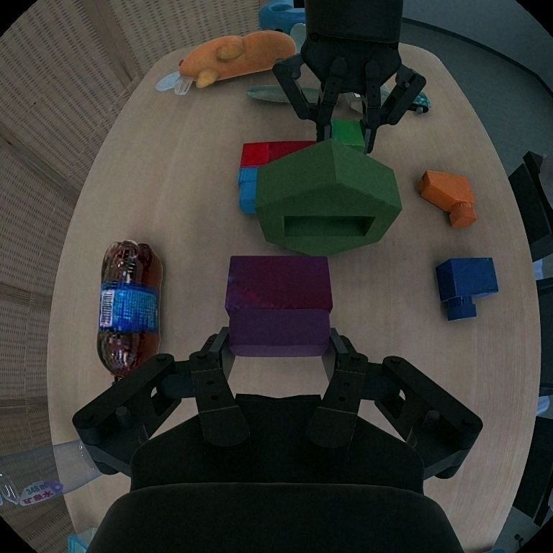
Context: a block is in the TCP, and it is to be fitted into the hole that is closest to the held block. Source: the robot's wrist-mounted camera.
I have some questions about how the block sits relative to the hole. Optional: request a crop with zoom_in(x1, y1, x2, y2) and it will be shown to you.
zoom_in(100, 180, 400, 480)
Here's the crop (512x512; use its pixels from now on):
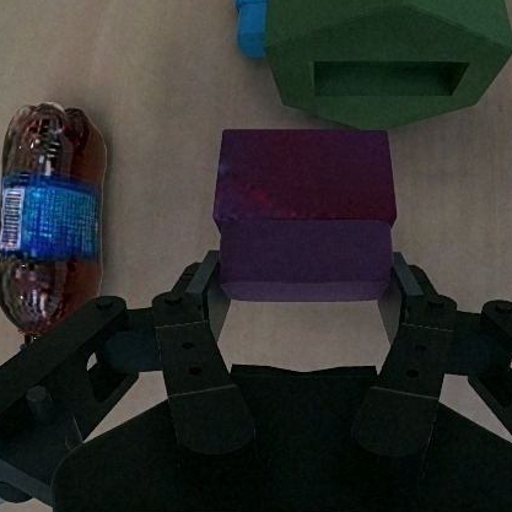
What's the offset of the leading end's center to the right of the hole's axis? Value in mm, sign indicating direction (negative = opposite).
-34.6
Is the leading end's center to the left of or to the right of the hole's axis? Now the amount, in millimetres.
34.6 mm left
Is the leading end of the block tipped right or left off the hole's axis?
Left
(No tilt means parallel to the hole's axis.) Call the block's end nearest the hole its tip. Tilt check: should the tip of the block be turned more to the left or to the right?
right
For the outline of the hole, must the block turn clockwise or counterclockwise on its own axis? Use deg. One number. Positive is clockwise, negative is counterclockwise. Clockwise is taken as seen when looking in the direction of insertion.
-5
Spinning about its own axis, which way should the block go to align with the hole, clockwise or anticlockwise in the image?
It should go anticlockwise.
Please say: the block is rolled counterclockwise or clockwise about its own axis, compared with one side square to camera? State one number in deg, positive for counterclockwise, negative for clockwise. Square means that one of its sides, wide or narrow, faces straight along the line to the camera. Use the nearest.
0
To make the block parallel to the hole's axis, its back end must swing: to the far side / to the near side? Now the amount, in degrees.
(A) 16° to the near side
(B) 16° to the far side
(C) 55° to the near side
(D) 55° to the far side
B
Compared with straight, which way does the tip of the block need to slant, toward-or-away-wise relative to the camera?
Toward the camera
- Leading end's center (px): [305, 150]
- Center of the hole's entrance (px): [387, 79]
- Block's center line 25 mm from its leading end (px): [305, 207]
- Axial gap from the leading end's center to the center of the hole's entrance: 31.6 mm
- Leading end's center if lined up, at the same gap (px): [391, 150]
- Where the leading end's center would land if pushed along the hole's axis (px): [306, 79]
